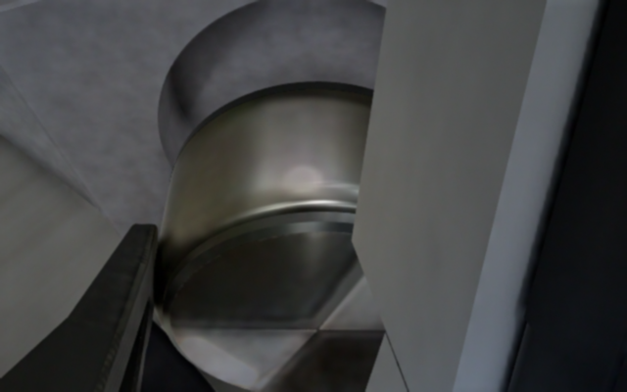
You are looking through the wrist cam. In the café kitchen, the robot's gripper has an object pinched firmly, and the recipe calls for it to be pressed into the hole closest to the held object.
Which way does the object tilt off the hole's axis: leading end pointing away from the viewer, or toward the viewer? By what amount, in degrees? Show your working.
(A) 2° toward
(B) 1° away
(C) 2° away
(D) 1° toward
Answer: If it were straight, the object would be seen about 44° from end-on
It's seen about 46° from end-on
Its rear end leans 46 - 44 = 2° away from the viewer, so its leading end points toward the viewer
So: A
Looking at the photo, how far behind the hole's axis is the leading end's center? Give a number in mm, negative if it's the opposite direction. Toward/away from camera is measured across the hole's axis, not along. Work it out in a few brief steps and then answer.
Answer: Leading end at (314, 198), hole at (311, 134)
Gap along the axis ≈ 4.5 mm
Pushed straight in, it lands at (314, 186)
Its miss has a component of 51.2 px away from the viewer
Scale that way ≈ 3.11 px/mm
Offset = 51.2 / 3.11 = 16.5 mm
So: 16.5
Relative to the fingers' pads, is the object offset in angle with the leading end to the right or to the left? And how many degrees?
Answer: 2° right
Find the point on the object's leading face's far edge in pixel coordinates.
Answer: (317, 283)
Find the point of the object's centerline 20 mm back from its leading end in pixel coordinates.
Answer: (316, 261)
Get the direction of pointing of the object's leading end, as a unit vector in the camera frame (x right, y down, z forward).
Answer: [-0.02, -0.71, 0.70]
